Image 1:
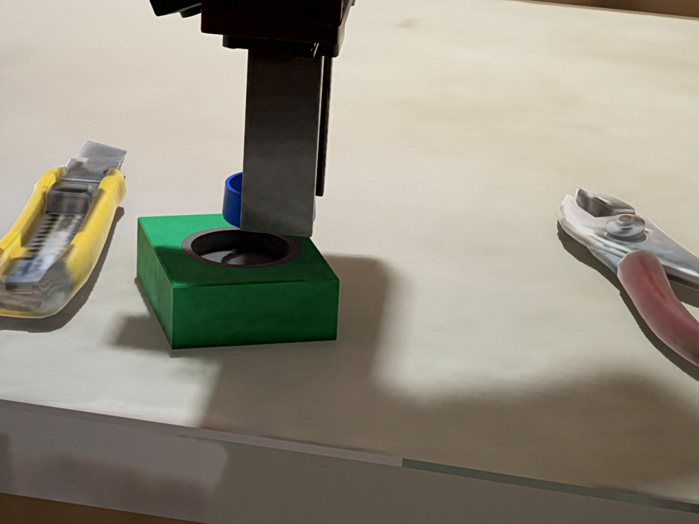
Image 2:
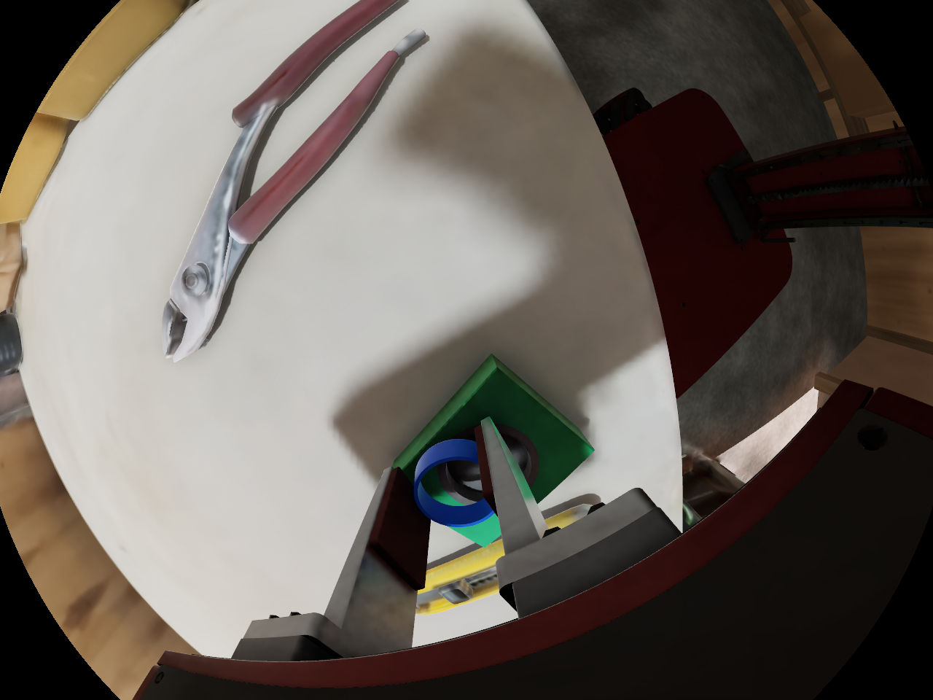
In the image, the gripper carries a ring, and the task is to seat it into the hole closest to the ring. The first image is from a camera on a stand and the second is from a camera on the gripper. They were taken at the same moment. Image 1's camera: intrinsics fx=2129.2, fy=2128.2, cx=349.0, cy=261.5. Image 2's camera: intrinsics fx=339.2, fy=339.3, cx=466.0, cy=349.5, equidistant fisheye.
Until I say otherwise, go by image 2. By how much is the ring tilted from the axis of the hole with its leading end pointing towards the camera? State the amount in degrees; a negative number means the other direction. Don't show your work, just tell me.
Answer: 0

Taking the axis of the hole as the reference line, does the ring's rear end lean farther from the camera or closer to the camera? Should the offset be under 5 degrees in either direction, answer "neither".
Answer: neither

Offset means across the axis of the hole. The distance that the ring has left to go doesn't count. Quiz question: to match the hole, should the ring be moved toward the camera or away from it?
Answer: Away from it

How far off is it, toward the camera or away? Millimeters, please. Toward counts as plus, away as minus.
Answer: +4 mm

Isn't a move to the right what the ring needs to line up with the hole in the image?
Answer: Yes

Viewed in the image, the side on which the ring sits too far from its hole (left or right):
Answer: Left
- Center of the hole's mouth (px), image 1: (240, 246)
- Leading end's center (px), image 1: (268, 216)
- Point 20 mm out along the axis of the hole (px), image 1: (242, 193)
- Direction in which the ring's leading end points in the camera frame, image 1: [-0.05, 0.93, 0.36]
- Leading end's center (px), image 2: (458, 476)
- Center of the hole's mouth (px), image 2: (488, 469)
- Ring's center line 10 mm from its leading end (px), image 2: (458, 491)
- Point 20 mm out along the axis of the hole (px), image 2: (493, 498)
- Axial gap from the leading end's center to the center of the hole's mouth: 9 mm
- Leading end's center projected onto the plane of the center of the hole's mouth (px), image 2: (458, 464)
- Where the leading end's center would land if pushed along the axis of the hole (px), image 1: (267, 239)
